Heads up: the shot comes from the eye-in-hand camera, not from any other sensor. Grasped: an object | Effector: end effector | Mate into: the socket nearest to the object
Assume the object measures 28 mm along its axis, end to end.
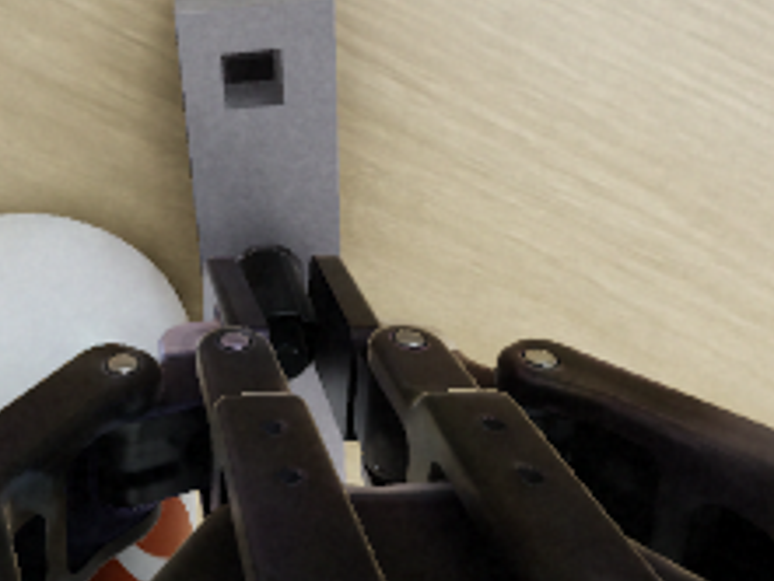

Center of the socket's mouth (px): (266, 276)
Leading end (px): (264, 275)
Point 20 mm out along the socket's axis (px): (275, 328)
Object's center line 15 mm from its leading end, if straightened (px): (271, 314)
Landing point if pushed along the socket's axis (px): (261, 262)
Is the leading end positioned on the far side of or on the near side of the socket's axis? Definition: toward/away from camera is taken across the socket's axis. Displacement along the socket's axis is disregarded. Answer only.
Near side
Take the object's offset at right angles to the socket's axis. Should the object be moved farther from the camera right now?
Yes
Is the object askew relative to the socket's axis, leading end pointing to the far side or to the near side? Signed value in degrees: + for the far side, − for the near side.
-7
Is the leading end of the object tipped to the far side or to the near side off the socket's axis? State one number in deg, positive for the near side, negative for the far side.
+7
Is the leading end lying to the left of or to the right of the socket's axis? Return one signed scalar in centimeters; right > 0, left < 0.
-0.05
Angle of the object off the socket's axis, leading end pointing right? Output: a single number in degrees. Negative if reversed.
-2
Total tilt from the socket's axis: 7°
